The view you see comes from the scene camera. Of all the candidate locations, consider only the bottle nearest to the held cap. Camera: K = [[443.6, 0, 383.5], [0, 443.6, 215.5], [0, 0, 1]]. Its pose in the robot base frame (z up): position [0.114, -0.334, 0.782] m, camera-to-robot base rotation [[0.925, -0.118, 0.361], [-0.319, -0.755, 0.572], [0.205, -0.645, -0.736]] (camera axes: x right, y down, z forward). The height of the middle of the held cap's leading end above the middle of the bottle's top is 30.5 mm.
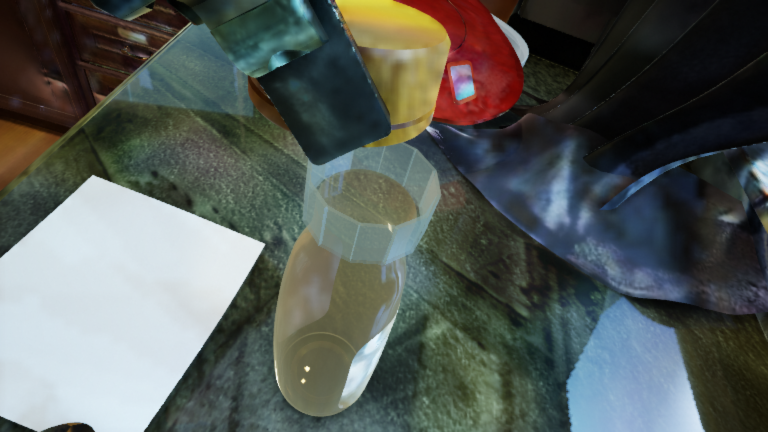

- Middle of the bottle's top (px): (375, 175)
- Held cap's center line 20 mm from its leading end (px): (351, 27)
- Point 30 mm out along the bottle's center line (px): (394, 103)
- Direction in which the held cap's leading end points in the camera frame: [-0.17, 0.77, 0.62]
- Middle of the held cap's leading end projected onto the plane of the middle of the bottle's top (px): (330, 174)
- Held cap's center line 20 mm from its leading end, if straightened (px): (353, 33)
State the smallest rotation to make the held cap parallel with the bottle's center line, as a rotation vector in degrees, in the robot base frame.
[10, -1, 0]
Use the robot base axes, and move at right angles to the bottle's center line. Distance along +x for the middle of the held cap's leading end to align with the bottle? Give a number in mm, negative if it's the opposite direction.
+15
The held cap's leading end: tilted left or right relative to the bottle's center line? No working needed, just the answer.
Right
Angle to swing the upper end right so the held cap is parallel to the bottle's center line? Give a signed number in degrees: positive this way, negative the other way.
+3
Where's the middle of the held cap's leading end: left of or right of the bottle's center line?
Left
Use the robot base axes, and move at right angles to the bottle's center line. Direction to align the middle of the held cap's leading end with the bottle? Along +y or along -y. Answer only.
-y
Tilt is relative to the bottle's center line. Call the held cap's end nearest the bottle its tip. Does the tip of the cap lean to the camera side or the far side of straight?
It leans to the camera side, by 9°.
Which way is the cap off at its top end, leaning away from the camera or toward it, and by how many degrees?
Away from the camera, 9°
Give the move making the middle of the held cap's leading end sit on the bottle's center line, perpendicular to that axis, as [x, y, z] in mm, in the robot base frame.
[15.5, -2.2, 0.0]
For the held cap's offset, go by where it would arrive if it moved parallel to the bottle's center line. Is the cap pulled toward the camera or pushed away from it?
pulled
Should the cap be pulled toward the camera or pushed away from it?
pushed
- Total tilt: 10°
